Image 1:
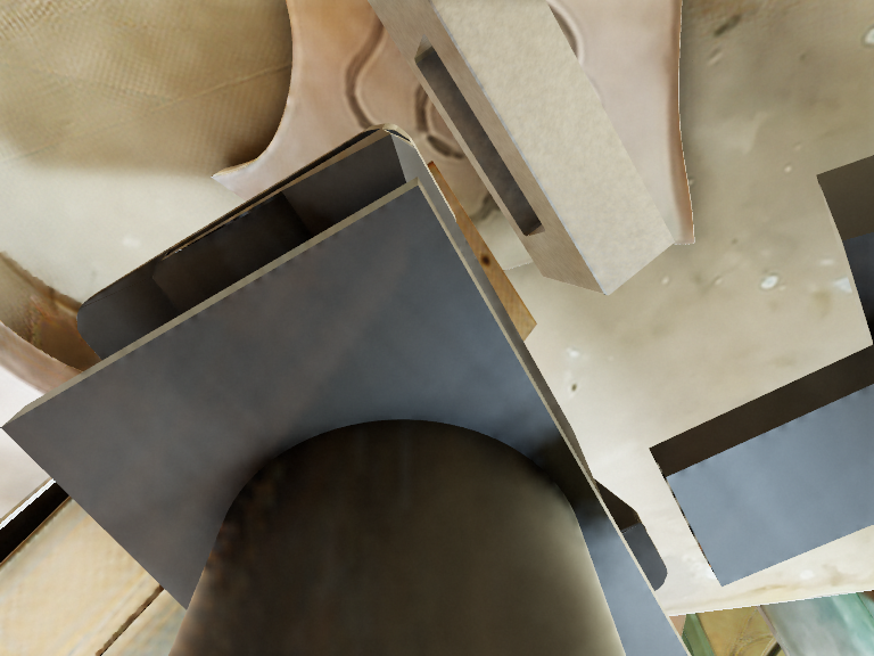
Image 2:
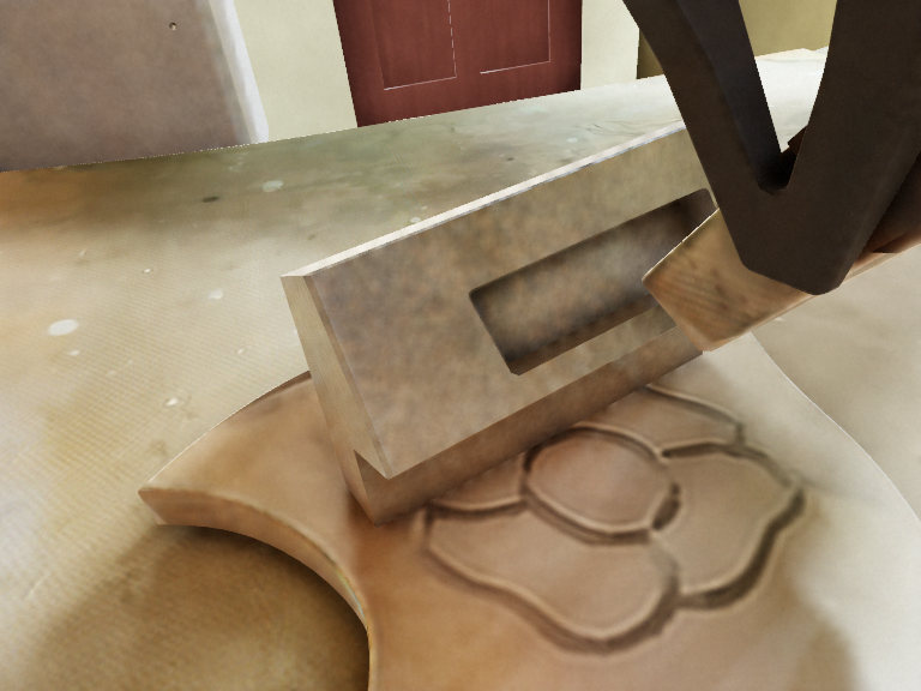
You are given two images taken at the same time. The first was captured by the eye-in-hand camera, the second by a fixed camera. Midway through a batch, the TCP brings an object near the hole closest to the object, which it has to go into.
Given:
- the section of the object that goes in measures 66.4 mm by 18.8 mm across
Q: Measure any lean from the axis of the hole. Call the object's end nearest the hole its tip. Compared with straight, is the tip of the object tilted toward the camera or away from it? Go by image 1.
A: The tip is tilted 25° away from the camera.

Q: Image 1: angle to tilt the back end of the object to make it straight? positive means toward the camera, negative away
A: -25°

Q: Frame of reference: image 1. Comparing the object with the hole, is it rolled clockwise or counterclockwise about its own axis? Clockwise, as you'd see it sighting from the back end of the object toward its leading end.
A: clockwise

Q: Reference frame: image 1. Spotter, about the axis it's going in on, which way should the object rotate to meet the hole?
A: Counterclockwise

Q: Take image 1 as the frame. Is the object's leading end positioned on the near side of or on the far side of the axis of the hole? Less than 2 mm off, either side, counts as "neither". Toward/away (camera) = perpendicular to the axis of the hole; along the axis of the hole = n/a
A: far side

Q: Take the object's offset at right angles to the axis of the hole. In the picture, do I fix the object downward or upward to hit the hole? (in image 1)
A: Fix it upward in the picture.
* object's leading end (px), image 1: (473, 255)
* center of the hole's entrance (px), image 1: (480, 146)
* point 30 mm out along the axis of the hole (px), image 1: (400, 206)
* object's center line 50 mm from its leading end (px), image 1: (375, 360)
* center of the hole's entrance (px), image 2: (615, 276)
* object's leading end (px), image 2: (784, 262)
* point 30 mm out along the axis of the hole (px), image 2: (723, 275)
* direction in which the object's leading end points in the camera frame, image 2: [-0.23, 0.32, 0.92]
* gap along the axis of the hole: 18 mm
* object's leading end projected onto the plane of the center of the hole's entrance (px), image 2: (716, 264)
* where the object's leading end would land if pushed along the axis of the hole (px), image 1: (517, 220)

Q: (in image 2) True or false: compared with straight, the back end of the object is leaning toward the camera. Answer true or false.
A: true
